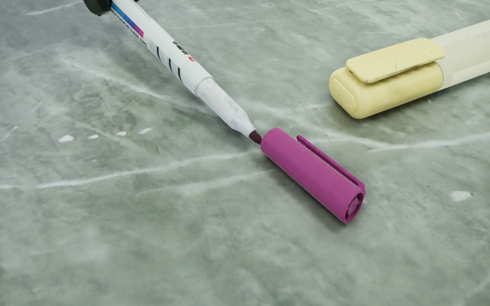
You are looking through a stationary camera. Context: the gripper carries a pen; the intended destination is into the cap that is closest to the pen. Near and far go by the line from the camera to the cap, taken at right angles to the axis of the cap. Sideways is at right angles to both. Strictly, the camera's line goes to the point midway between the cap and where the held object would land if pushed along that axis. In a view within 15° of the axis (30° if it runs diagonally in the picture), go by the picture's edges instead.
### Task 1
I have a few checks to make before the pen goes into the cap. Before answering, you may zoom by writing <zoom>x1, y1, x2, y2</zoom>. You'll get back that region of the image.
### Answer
<zoom>210, 90, 310, 190</zoom>
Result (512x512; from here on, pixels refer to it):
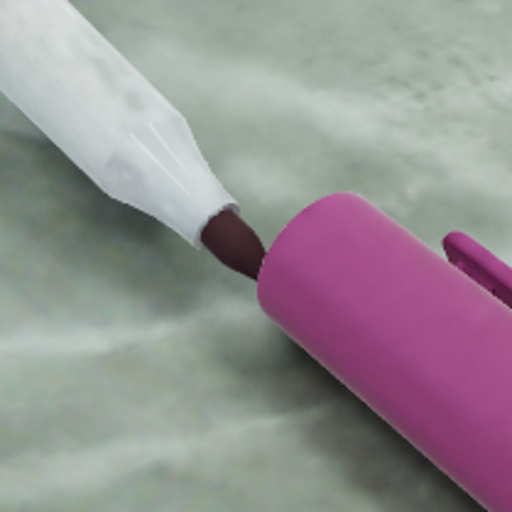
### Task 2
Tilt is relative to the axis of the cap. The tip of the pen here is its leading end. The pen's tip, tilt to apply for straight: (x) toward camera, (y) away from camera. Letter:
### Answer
x
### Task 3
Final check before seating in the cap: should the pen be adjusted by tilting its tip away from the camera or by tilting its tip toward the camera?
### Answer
It should be adjusted by tilting its tip 7.3° toward the camera.
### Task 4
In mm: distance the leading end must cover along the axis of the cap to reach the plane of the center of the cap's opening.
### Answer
0.9 mm
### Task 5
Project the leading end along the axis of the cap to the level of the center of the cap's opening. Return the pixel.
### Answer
[276, 283]
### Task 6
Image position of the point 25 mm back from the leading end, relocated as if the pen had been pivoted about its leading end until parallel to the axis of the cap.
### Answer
[56, 99]
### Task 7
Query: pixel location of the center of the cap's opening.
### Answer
[314, 256]
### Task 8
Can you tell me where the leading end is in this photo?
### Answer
[268, 276]
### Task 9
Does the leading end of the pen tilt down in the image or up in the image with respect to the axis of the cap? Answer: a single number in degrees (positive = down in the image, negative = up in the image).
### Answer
4.2
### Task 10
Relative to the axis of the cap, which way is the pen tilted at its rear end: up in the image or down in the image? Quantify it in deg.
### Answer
up, 4.2°
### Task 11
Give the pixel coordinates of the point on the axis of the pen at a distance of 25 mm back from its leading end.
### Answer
[53, 65]
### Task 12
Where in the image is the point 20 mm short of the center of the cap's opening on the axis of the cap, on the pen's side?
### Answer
[141, 114]
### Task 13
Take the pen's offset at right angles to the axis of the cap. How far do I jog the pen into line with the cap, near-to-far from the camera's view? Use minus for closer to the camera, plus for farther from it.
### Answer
+1.5 mm
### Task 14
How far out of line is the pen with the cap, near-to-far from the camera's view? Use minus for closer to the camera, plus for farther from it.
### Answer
-1.5 mm
